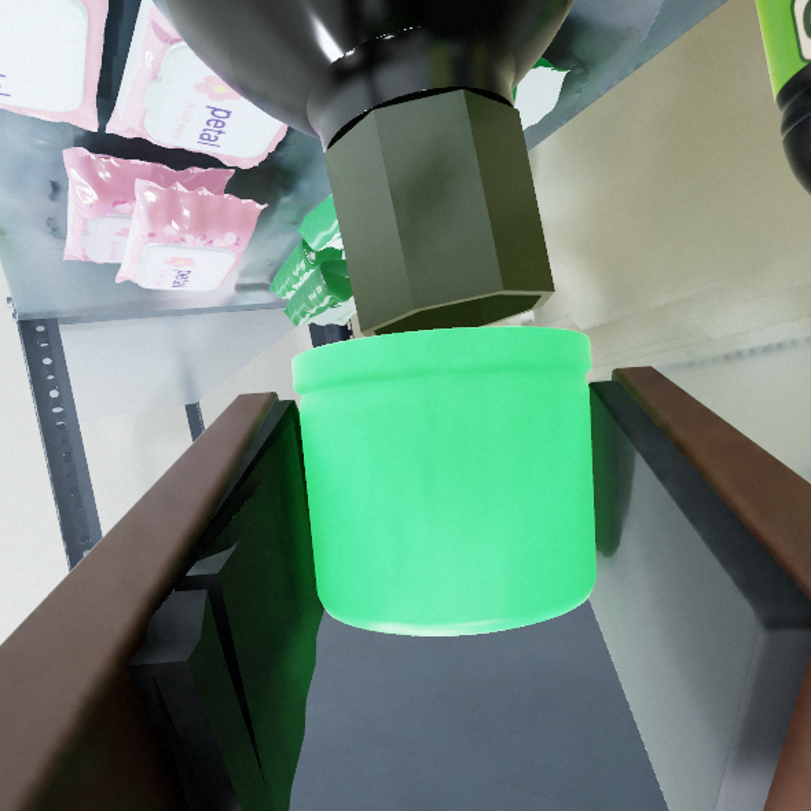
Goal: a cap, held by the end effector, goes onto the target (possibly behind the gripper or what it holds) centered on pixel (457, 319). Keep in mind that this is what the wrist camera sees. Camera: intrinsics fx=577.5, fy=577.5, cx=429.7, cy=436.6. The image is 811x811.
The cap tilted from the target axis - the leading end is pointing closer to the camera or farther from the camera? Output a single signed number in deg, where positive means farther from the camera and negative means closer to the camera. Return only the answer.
1
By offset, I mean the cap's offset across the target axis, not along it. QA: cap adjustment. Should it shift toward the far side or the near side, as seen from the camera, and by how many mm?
Far side, 12 mm
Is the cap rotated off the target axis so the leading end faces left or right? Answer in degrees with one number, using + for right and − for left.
8
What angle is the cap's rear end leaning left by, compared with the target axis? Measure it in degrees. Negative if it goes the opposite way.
8
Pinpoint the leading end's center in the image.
x=439, y=352
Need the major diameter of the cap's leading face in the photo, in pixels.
299 px
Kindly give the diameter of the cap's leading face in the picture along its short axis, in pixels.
39 px
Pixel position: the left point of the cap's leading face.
x=297, y=364
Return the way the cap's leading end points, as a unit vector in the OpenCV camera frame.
[-0.07, -1.00, -0.02]
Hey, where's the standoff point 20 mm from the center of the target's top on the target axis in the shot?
x=489, y=475
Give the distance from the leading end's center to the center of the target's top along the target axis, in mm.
5 mm
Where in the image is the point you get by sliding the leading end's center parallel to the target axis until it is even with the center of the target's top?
x=430, y=306
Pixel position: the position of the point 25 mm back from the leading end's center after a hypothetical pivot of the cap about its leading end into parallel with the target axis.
x=488, y=585
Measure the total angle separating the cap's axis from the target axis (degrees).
8 degrees
